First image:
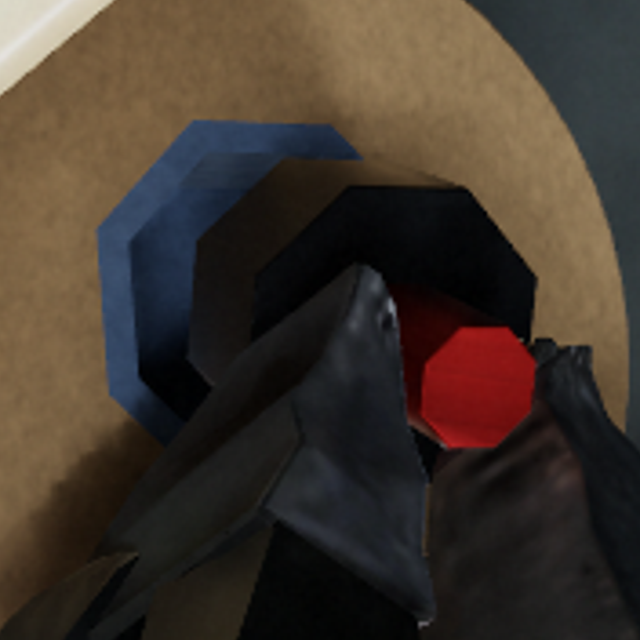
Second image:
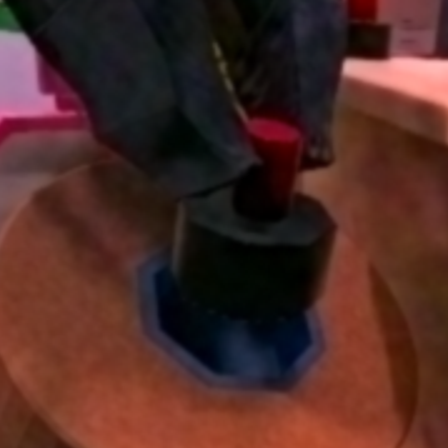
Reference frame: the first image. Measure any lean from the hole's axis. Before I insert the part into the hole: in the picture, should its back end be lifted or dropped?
Lifted
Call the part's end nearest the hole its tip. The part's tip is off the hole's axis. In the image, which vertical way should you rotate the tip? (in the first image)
Down
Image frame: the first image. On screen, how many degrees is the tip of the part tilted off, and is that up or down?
19°, up
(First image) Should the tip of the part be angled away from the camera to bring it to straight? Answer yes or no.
no
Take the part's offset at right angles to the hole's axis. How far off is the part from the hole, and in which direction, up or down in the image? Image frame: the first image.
0.7 mm down
